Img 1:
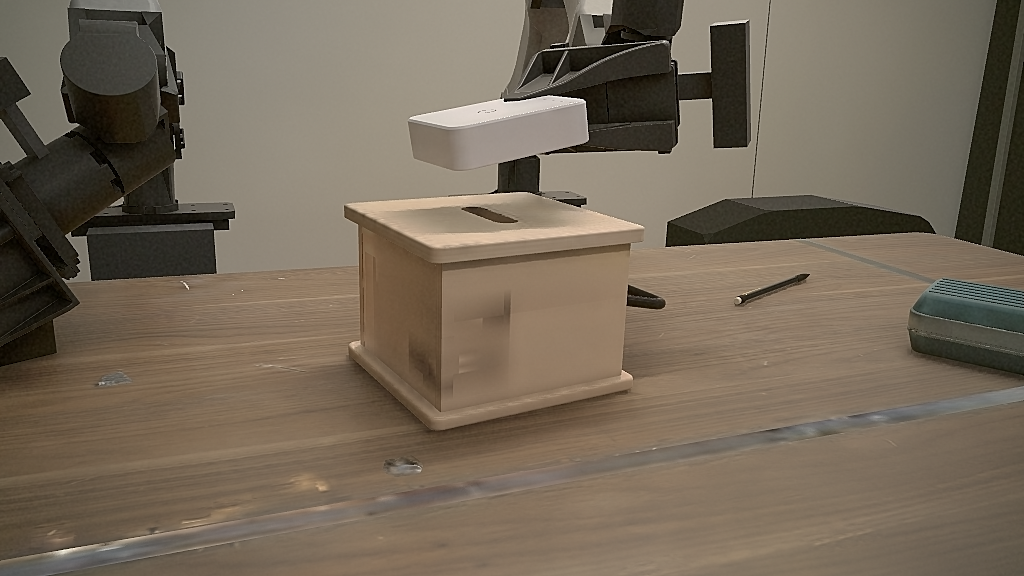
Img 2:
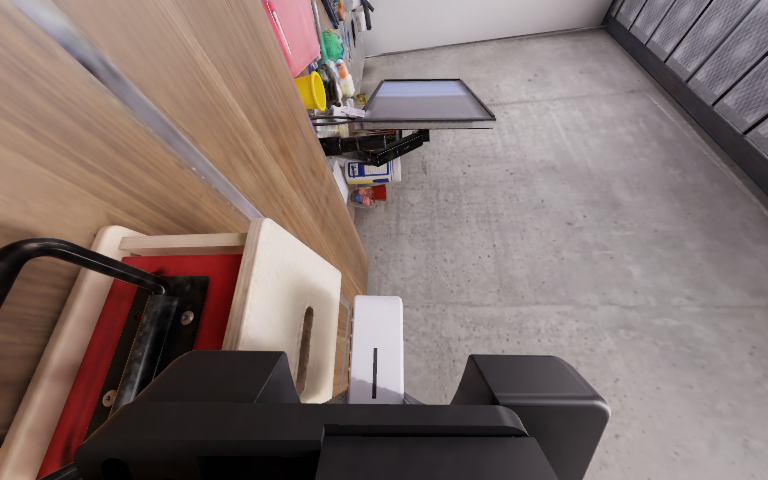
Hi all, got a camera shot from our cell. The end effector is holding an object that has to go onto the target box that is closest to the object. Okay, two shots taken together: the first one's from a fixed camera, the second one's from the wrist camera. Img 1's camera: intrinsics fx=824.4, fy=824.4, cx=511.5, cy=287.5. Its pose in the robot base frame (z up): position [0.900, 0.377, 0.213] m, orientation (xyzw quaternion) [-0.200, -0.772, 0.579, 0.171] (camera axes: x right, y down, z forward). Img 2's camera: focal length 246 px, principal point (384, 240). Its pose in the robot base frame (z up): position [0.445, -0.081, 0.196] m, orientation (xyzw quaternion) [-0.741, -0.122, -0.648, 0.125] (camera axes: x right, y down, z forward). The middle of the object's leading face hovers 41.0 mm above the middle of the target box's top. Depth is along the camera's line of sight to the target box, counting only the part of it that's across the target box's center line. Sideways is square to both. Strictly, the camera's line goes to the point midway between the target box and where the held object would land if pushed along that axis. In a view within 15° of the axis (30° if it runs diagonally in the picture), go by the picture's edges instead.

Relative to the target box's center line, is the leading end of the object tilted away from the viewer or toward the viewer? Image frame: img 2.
toward

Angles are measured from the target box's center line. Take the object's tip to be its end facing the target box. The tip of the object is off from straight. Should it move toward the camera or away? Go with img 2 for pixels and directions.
away

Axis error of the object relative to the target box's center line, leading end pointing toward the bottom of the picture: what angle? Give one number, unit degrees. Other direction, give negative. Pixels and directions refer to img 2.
1

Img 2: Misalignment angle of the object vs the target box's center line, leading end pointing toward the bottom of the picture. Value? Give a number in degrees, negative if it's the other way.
1

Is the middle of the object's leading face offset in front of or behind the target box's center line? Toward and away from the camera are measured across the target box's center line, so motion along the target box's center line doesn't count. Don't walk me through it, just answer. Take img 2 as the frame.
in front

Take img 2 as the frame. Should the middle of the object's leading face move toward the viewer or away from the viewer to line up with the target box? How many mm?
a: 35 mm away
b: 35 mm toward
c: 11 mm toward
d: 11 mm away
d

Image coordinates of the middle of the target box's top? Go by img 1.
(488, 214)

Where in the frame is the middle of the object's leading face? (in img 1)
(500, 150)

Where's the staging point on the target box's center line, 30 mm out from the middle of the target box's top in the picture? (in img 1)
(489, 169)

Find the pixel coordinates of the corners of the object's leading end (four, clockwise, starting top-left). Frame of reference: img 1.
(409, 158), (534, 131), (595, 142), (459, 174)

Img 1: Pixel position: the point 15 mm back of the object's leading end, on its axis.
(497, 128)

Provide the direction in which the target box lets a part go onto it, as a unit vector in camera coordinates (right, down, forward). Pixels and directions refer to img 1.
[-0.03, 0.96, 0.27]

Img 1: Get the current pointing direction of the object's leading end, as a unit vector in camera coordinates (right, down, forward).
[0.12, 0.93, 0.35]

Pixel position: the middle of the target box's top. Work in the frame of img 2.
(305, 347)

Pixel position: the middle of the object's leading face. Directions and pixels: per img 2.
(354, 361)

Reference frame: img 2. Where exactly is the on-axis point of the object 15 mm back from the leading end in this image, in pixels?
(376, 361)

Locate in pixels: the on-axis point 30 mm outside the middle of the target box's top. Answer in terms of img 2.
(344, 349)

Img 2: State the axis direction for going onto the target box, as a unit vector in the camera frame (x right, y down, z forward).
[-0.99, 0.03, 0.13]

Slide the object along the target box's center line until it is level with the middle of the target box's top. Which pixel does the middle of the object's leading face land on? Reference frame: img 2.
(297, 359)

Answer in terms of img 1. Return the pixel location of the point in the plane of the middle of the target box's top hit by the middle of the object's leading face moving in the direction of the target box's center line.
(498, 211)

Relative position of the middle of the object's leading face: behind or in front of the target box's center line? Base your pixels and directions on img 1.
behind

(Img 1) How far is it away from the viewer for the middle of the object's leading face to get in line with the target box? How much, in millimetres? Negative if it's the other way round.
-11
